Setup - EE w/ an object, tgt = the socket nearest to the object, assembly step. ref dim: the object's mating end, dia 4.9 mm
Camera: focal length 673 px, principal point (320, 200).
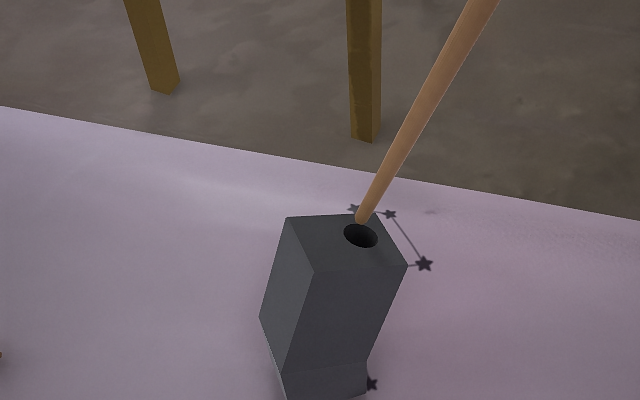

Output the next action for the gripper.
Tilt the object's back end 7.1° left and 6.9° away from the camera, pivoting on its leading end. Move the object 4 mm towards the camera. Then guide it straight in.
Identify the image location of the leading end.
(359, 220)
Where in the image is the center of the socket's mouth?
(360, 235)
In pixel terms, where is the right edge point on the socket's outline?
(378, 241)
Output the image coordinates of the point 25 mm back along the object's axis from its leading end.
(393, 160)
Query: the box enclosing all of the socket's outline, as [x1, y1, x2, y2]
[343, 223, 378, 248]
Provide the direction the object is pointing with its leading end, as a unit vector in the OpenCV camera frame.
[-0.32, 0.66, 0.68]
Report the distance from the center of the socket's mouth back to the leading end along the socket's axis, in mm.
2
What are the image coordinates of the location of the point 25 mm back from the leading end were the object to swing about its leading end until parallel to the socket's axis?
(385, 149)
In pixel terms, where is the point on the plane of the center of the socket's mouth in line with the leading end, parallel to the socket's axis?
(357, 225)
